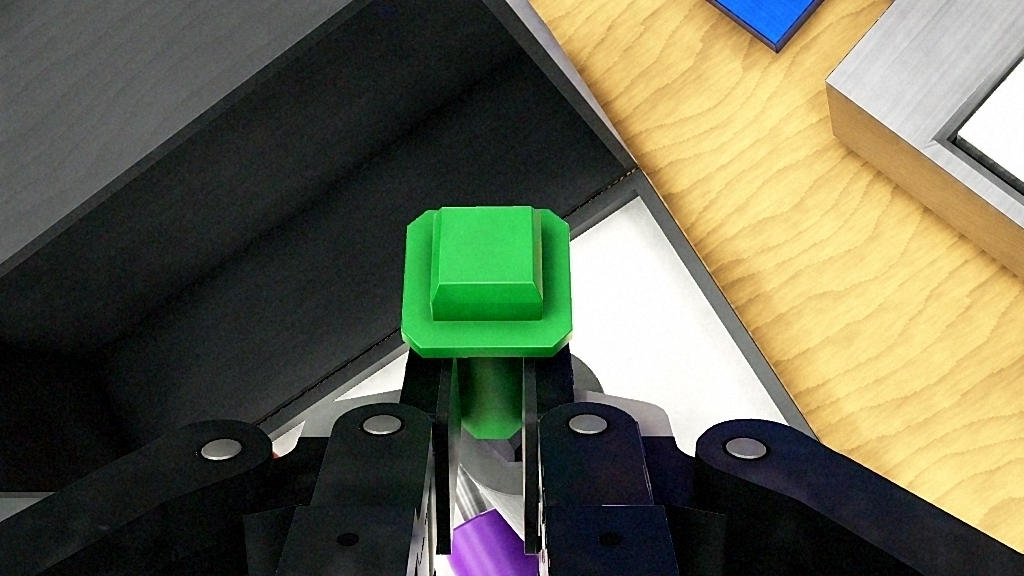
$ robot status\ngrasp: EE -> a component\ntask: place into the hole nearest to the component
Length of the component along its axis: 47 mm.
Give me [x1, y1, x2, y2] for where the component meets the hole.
[340, 240, 660, 560]
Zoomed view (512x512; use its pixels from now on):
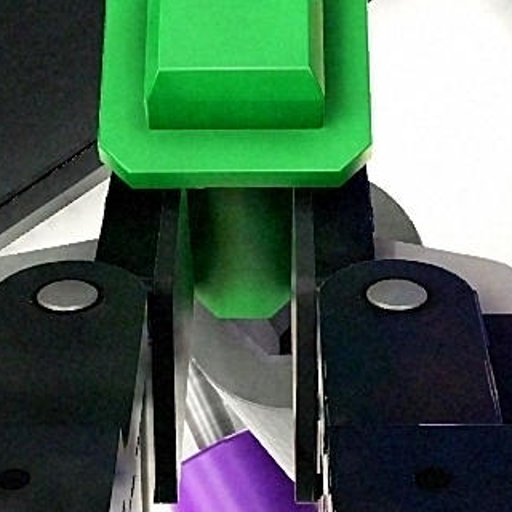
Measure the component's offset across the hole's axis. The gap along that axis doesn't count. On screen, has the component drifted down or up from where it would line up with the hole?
Down
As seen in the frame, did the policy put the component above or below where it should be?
Below
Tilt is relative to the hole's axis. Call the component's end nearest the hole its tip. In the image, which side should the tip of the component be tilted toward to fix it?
Right
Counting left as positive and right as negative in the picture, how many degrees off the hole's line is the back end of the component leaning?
-12°
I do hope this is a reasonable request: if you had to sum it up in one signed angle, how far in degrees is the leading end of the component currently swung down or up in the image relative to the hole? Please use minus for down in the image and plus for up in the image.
-7°
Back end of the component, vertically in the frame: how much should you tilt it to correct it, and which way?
7°, down
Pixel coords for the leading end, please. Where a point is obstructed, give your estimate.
(244, 263)
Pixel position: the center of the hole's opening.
(298, 283)
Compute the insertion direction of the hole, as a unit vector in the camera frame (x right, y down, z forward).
[0.21, 0.43, 0.88]
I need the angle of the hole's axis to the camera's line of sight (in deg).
23
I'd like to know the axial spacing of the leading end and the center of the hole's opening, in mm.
13
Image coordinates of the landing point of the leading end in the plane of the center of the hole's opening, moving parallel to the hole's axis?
(271, 303)
